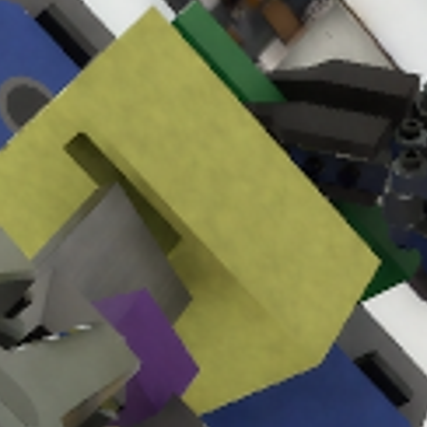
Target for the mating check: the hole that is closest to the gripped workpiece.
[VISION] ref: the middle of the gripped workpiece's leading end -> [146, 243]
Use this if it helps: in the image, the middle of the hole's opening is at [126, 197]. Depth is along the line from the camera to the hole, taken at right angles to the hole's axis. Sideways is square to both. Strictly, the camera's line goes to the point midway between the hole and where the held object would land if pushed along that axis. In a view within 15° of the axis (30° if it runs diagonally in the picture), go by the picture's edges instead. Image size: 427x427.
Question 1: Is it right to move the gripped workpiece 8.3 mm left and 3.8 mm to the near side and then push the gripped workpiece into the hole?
No. Tilt the gripped workpiece's tail end 2 deg to the far side, pivoting on its leading end. Turn it 14 deg counterclockwise, as seen from its tail end. Then make that move, and slide it straight in.

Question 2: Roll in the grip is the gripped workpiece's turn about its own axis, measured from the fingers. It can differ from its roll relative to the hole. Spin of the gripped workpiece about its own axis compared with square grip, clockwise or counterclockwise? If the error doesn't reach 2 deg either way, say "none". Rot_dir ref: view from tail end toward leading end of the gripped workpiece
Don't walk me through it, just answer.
clockwise
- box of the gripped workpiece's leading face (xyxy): [96, 179, 195, 303]
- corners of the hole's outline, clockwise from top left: [61, 147], [82, 129], [190, 246], [168, 260]
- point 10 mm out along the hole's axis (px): [98, 229]
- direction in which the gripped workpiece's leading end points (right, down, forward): [0.47, -0.61, 0.64]
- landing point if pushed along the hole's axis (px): [152, 236]
